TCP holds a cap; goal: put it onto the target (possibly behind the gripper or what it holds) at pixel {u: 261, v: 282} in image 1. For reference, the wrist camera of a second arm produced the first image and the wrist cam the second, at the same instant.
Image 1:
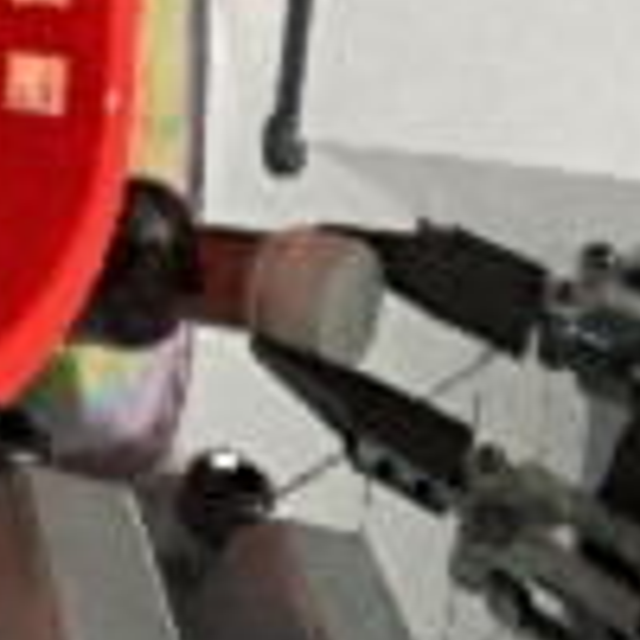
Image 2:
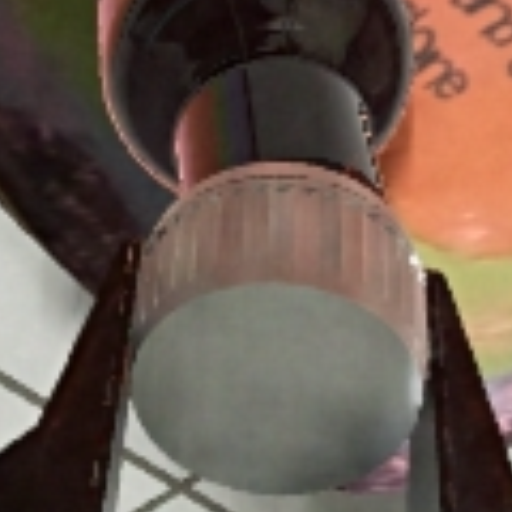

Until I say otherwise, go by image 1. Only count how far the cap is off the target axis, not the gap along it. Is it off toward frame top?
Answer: No

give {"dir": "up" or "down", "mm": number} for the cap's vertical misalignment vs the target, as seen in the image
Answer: {"dir": "down", "mm": 1.7}

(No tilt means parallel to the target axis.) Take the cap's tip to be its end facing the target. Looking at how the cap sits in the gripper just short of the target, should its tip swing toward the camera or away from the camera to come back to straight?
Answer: Its tip should swing 9° toward the camera.

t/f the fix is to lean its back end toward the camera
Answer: false

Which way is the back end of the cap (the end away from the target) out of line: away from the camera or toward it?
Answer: Toward it

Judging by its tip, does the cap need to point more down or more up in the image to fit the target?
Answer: down

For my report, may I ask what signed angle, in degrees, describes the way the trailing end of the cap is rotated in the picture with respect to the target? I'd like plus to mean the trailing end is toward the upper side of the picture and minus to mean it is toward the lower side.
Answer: -5°
